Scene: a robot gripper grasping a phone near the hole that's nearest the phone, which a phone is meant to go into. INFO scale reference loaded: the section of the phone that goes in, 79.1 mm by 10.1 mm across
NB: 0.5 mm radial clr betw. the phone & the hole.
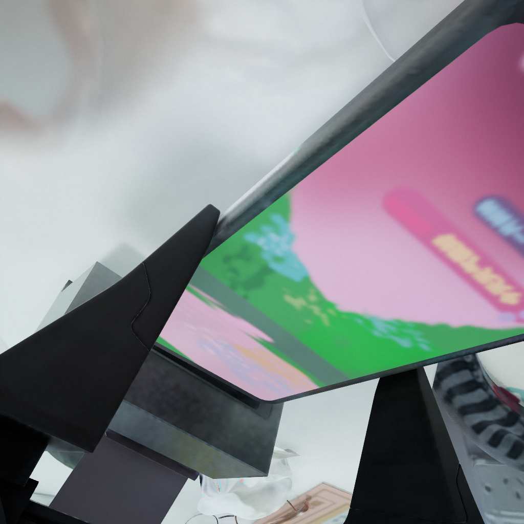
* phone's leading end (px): (197, 357)
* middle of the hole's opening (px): (193, 358)
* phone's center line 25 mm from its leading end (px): (229, 342)
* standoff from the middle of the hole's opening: 4.0 mm
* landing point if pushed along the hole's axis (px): (192, 359)
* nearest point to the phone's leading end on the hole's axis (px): (198, 356)
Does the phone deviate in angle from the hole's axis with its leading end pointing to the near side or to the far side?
far side
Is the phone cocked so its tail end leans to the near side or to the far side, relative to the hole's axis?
near side
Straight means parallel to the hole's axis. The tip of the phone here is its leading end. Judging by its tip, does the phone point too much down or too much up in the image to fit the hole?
down
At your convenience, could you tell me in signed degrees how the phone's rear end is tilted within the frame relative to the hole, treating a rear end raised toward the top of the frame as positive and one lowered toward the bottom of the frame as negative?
+3°
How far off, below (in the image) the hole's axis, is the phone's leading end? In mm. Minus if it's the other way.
0.3
